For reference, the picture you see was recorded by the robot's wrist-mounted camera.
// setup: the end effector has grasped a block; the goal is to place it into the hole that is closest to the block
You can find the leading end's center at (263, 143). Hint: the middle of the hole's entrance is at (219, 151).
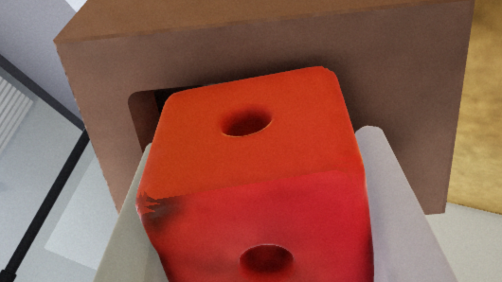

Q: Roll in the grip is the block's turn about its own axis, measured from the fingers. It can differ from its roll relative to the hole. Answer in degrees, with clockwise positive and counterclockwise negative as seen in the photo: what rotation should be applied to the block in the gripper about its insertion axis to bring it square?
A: +7°

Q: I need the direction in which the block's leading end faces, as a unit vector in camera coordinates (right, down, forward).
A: [-0.02, -0.55, 0.84]

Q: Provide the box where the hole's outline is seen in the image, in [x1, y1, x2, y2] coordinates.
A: [124, 75, 300, 213]

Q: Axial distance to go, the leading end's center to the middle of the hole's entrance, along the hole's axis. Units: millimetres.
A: 4.4 mm

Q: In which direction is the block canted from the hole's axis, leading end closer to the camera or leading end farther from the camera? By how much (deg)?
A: Farther, 1 degree

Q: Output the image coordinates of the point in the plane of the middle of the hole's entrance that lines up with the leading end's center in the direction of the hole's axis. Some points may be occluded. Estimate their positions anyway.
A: (263, 131)

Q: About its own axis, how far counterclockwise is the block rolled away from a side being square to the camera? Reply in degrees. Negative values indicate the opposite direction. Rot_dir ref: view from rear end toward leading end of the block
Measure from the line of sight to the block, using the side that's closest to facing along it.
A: 10

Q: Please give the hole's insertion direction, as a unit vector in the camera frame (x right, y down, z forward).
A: [-0.02, -0.56, 0.83]

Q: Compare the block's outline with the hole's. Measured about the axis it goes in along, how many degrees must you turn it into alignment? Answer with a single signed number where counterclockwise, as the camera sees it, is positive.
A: -5 degrees

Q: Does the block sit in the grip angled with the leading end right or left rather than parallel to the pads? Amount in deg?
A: 0 degrees

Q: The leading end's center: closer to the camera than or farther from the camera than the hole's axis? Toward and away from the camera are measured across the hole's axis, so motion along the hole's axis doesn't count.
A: Closer
